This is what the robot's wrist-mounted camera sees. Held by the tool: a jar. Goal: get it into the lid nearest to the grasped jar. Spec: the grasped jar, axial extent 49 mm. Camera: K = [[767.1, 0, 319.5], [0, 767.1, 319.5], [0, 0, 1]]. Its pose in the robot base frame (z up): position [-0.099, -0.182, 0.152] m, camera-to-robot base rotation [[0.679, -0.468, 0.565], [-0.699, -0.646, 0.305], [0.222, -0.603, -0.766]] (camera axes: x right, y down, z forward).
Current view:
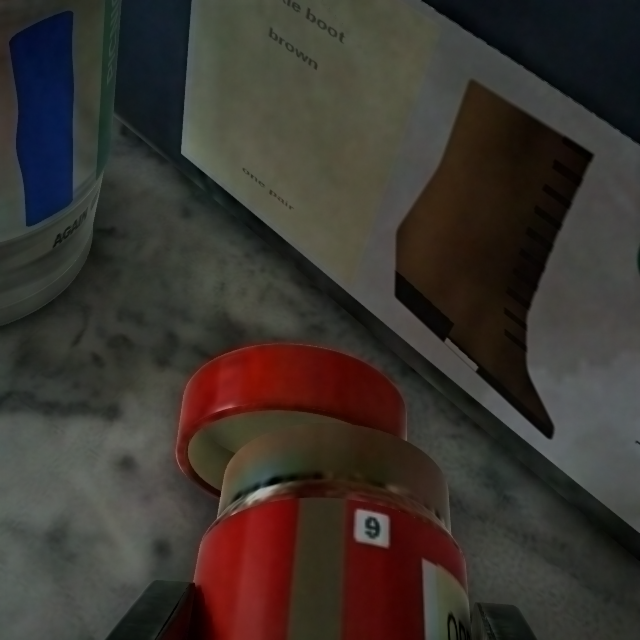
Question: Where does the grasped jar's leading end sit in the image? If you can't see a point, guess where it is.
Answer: (335, 493)
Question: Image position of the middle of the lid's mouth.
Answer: (290, 467)
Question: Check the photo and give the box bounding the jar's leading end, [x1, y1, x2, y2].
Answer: [224, 422, 447, 551]
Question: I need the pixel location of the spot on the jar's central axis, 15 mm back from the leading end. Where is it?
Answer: (331, 570)
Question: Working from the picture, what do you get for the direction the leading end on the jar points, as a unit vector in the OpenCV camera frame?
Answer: [0.06, -0.69, 0.72]
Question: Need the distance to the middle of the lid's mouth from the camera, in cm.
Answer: 14.8 cm
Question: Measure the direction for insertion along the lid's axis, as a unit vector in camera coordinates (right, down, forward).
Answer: [0.05, -0.78, 0.63]
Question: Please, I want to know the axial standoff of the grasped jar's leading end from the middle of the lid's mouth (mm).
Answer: 6.4
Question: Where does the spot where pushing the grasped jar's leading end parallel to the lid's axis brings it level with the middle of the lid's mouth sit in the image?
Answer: (336, 461)
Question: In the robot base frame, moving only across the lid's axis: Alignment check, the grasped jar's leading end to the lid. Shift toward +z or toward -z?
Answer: -z
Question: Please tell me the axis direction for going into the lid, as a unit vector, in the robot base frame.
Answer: [0.75, 0.66, 0.00]
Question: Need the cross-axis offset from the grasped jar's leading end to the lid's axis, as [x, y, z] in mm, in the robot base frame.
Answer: [-5.1, 5.8, -5.1]
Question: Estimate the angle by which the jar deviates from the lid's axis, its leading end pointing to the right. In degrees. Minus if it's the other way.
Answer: 1
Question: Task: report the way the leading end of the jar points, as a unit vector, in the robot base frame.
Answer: [0.77, 0.63, -0.12]
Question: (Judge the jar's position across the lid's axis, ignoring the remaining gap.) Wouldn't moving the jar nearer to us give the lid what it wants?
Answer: No
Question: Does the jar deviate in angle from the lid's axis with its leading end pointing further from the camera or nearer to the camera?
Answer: Further
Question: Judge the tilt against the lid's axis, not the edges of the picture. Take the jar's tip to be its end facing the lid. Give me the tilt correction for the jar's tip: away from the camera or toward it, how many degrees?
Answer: Toward the camera, 7°
